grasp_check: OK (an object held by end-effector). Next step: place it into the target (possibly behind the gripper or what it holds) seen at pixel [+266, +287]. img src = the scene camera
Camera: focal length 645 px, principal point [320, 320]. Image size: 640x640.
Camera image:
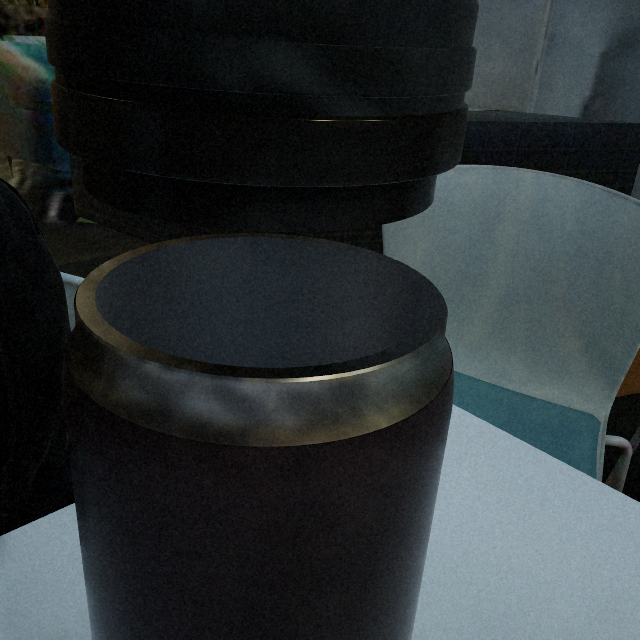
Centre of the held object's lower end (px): [263, 180]
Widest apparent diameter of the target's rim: 335 px
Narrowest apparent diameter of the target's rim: 130 px
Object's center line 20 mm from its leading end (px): [266, 76]
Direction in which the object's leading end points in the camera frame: [-0.06, 0.91, 0.42]
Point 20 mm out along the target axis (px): [268, 196]
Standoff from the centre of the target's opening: 22.5 mm
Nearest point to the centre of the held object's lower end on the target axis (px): [269, 184]
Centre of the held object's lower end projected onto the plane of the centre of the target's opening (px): [260, 283]
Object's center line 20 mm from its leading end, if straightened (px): [266, 76]

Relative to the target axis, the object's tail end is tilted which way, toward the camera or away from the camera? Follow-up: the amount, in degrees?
0°

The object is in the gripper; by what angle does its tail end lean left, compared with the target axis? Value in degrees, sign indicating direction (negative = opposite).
0

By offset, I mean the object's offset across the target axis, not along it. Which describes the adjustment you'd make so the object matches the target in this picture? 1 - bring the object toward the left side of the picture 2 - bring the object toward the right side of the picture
2

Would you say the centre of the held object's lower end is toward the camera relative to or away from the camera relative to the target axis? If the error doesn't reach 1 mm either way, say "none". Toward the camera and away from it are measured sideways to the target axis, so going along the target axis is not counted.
Away

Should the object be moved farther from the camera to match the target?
No
